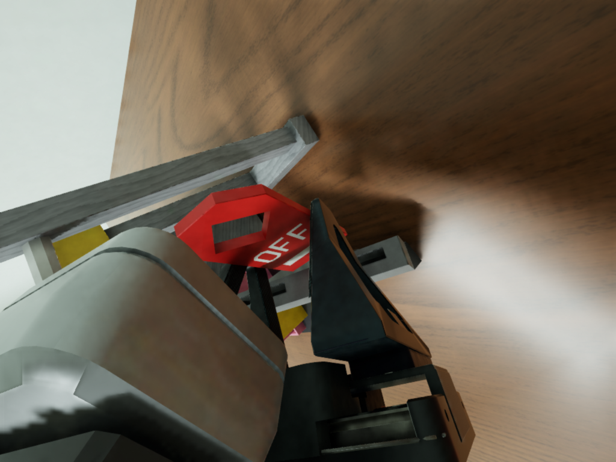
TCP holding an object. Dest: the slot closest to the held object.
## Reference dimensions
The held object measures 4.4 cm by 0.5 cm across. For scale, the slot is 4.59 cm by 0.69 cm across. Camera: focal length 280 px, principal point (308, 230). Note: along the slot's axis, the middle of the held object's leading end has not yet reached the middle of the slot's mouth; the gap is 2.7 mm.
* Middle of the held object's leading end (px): (317, 250)
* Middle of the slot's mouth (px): (347, 265)
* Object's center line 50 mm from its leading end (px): (271, 237)
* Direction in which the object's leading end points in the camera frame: [0.47, 0.19, 0.86]
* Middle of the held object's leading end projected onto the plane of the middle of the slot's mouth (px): (319, 251)
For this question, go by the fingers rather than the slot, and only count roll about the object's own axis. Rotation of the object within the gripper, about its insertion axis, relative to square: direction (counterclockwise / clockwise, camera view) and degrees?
counterclockwise, 11°
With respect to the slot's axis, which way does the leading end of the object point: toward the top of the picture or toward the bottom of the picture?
Up
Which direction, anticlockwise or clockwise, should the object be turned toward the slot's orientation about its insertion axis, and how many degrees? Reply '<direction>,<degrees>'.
clockwise,13
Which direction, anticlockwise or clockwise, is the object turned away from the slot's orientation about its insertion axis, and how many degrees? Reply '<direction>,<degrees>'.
anticlockwise,13
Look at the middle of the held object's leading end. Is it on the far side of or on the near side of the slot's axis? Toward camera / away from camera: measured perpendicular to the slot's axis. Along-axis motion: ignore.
Far side
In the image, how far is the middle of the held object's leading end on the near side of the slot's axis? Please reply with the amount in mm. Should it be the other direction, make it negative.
-21
